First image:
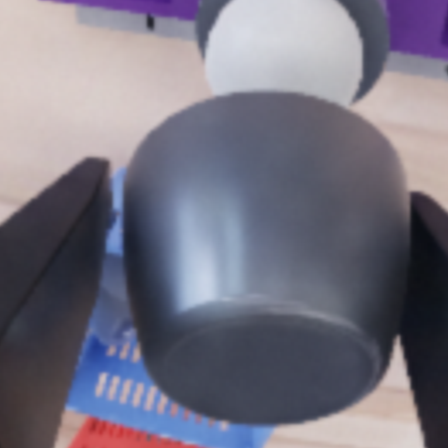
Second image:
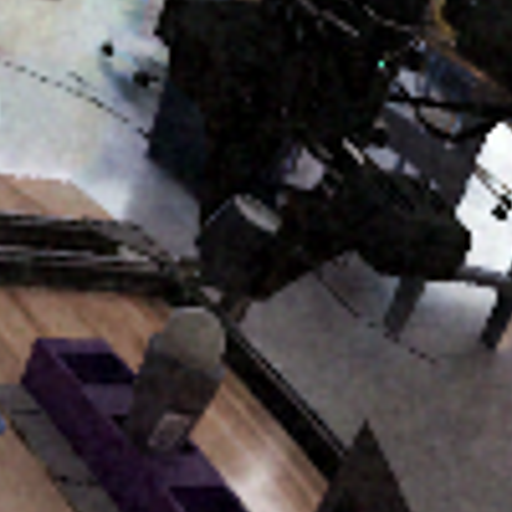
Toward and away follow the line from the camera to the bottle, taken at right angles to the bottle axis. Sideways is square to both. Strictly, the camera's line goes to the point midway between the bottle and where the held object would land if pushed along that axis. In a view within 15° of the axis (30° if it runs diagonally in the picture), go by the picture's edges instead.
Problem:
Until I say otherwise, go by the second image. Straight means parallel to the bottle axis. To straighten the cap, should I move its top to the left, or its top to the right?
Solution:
Top to the left
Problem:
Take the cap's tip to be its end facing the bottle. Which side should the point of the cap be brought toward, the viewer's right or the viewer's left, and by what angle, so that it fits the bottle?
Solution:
The viewer's right, 6.9°
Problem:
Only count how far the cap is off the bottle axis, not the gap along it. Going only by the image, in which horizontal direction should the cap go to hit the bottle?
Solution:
Leftward
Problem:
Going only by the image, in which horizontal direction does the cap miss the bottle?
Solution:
Rightward
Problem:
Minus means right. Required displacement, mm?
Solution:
4.1 mm
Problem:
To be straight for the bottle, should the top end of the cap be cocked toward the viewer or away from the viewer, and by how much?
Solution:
Away from the viewer, 5.4°
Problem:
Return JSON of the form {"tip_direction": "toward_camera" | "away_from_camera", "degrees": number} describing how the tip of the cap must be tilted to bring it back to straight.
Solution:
{"tip_direction": "toward_camera", "degrees": 5.4}
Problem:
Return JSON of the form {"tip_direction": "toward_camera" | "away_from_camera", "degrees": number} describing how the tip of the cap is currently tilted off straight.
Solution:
{"tip_direction": "away_from_camera", "degrees": 5.4}
